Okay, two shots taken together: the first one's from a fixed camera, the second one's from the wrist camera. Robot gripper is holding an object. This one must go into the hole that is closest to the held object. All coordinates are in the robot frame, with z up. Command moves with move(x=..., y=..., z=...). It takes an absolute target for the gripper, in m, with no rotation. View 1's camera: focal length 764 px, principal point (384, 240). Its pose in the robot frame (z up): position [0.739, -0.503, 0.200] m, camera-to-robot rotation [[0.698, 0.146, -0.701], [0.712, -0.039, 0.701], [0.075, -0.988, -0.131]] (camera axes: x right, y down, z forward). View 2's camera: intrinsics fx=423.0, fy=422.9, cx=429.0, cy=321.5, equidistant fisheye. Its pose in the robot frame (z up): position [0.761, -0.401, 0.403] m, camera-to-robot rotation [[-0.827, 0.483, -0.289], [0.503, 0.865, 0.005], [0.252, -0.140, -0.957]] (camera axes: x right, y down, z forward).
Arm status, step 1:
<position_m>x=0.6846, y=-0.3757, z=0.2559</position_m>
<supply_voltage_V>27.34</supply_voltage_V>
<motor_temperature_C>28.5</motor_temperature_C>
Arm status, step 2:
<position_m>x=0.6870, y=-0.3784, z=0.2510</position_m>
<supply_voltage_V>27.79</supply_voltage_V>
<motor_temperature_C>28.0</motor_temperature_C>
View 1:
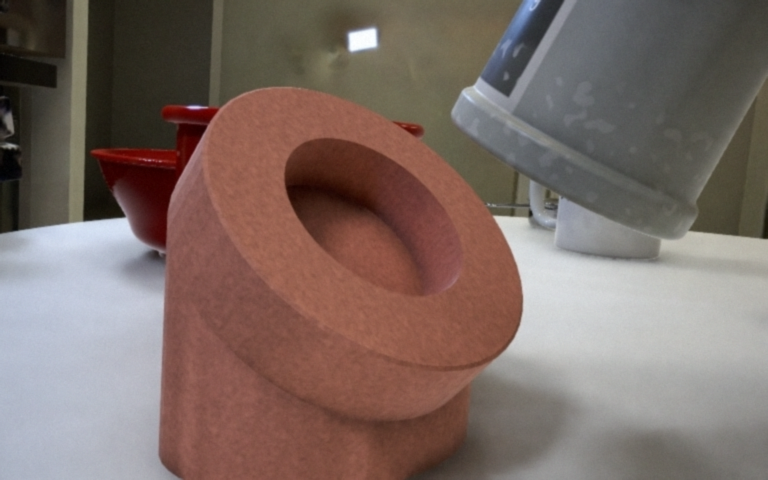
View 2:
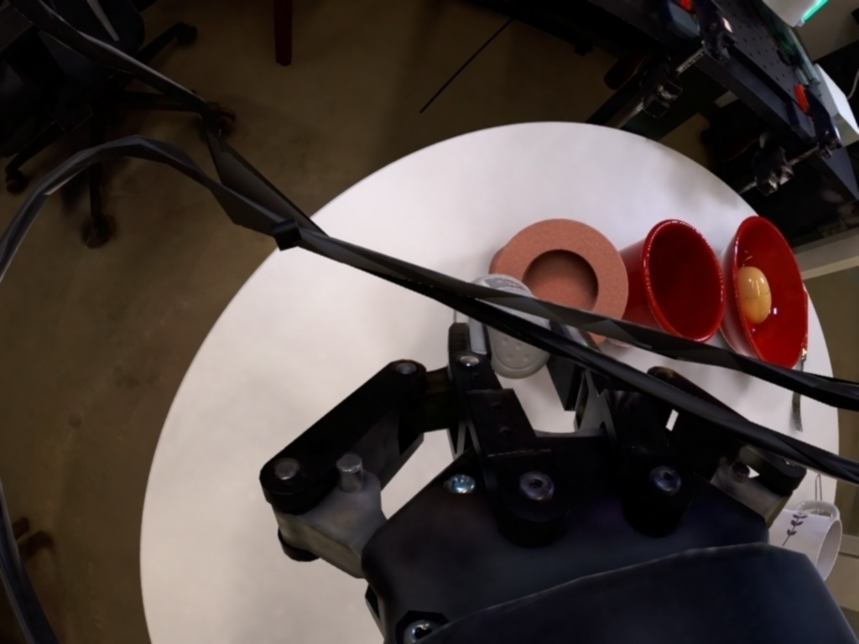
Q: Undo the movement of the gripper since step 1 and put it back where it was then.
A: move(x=0.6846, y=-0.3757, z=0.2559)

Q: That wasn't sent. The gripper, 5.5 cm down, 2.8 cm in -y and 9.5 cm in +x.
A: move(x=0.7820, y=-0.4064, z=0.1960)

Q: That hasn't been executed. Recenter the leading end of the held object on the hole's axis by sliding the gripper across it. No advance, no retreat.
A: move(x=0.6637, y=-0.3705, z=0.2721)
